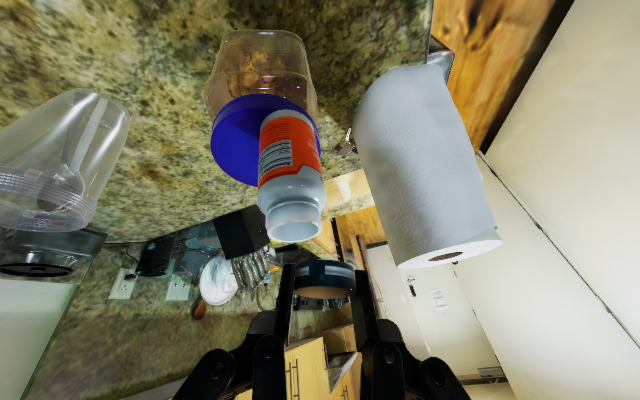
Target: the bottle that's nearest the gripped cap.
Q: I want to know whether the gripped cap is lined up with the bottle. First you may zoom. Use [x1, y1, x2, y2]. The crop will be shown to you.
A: [230, 160, 390, 320]
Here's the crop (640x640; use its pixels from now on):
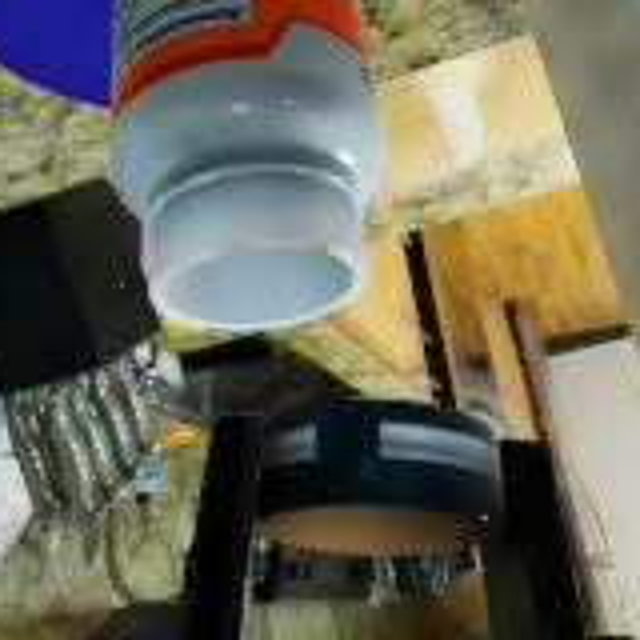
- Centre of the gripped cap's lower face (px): [376, 438]
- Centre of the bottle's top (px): [262, 289]
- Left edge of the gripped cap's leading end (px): [257, 435]
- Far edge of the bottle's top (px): [272, 327]
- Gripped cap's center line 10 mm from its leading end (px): [375, 505]
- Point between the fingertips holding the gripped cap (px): [376, 449]
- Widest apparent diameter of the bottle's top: 221 px
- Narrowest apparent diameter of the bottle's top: 88 px
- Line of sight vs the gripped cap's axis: 73°
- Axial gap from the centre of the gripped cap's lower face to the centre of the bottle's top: 24.4 mm
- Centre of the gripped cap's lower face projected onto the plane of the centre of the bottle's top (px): [356, 298]

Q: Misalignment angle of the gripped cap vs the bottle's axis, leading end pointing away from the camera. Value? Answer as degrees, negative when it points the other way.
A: 5

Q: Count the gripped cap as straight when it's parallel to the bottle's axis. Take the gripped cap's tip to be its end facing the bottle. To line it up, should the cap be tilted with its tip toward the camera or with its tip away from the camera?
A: Tilt it 5° with its tip toward the camera.

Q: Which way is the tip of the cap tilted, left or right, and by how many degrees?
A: Right, 10 degrees

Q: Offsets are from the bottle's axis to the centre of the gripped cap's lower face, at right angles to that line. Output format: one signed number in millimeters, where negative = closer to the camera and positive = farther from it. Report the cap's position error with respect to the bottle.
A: 9.2

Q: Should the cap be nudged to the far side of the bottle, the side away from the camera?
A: No
